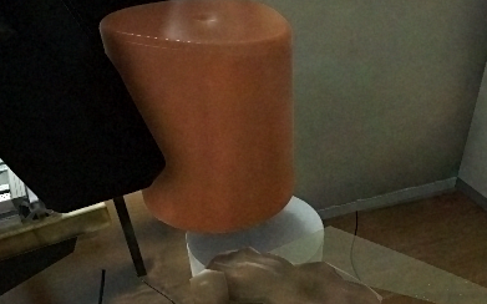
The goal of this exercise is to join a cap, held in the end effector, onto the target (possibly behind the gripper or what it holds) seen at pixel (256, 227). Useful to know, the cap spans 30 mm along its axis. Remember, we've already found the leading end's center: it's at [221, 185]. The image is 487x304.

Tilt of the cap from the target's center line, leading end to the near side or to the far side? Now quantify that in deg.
Far side, 0.7 degrees
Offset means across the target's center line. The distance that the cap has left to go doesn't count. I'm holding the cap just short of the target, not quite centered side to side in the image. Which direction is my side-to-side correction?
Rightward.
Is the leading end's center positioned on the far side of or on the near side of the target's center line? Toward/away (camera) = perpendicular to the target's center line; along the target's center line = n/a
Far side
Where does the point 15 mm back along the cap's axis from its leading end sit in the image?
[213, 111]
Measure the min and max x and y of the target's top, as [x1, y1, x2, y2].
[186, 188, 323, 277]
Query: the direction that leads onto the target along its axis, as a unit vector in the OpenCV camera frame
[-0.05, 0.79, 0.61]
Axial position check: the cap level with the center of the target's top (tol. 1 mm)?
No
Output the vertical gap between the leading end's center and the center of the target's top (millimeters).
8.4 mm
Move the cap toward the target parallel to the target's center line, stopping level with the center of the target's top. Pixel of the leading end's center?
[224, 219]
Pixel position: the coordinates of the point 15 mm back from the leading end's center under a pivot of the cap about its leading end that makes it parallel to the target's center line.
[213, 111]
